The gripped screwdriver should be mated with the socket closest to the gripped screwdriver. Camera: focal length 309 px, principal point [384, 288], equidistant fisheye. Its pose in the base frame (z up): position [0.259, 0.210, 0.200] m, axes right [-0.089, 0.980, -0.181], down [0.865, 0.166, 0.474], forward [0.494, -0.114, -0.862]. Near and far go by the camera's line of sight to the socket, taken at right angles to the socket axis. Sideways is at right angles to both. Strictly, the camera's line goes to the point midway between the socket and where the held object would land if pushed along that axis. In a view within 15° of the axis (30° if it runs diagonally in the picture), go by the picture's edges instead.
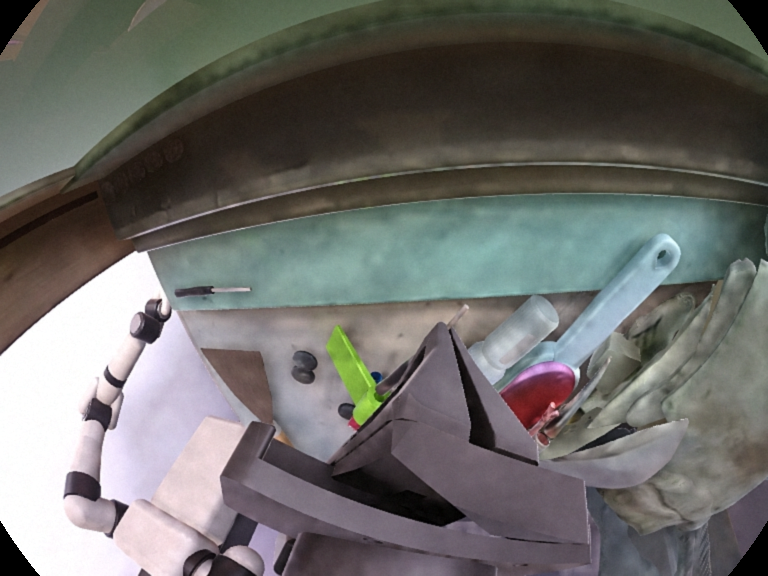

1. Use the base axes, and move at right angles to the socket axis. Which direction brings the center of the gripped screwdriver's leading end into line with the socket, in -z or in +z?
-z
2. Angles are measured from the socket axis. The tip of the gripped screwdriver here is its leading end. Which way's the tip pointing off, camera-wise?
Away from the camera.
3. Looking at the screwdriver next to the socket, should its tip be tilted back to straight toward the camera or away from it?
Its tip should be tilted back toward the camera.
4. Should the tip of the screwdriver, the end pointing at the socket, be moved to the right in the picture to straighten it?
Yes
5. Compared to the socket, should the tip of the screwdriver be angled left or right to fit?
Right.
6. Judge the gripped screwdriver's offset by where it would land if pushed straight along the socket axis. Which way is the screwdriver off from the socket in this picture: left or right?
left
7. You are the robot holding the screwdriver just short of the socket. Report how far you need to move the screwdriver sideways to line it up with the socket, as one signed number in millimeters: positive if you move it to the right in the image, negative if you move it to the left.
+2.6 mm
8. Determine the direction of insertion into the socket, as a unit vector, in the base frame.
[0.94, -0.34, 0.00]
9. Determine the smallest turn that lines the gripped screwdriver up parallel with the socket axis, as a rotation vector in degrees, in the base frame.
[-2, -6, 10]
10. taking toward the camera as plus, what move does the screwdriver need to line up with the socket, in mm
-4.1 mm
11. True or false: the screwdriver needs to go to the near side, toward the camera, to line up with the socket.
False
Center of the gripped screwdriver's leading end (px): [380, 390]
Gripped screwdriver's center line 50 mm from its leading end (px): [435, 349]
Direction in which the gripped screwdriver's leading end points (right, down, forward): [-0.54, 0.61, 0.58]
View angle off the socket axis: 42°
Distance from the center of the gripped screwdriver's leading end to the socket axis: 4.8 mm
